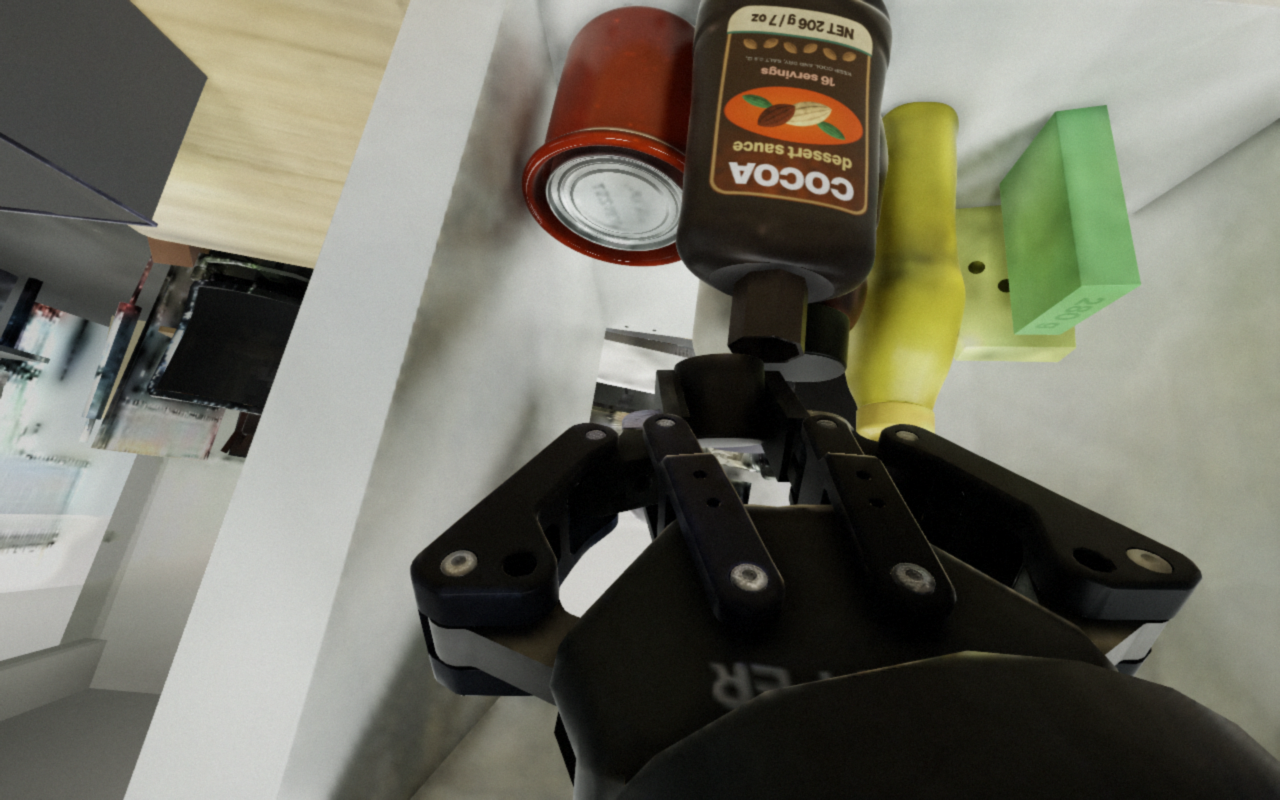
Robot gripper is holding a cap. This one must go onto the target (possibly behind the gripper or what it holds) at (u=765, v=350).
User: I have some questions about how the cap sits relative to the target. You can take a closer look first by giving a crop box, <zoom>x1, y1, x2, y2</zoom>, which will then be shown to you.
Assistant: <zoom>570, 220, 870, 520</zoom>
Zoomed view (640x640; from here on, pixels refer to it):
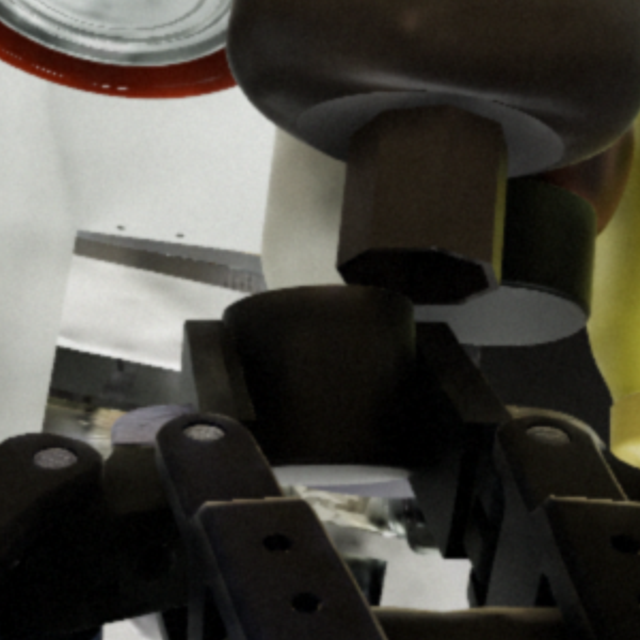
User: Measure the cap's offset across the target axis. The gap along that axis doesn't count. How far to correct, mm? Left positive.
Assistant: -15 mm
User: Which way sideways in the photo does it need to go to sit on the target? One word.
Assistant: right
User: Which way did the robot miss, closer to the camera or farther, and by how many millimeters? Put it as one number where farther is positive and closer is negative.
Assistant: +3 mm
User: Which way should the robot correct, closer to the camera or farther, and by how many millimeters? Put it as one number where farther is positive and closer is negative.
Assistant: -3 mm
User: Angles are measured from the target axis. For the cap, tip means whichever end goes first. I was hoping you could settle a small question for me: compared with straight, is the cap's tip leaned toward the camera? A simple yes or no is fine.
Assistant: Yes
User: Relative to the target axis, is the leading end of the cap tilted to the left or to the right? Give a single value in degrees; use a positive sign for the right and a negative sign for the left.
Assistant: -7
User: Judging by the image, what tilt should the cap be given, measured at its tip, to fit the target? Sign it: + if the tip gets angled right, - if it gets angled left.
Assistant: 7°
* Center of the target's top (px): (416, 278)
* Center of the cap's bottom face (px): (316, 311)
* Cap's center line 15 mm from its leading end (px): (318, 403)
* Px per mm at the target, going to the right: 6.6
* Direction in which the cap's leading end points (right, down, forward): [0.01, -0.98, 0.20]
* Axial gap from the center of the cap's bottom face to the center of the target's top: 6 mm
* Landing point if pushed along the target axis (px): (320, 277)
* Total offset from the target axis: 15 mm
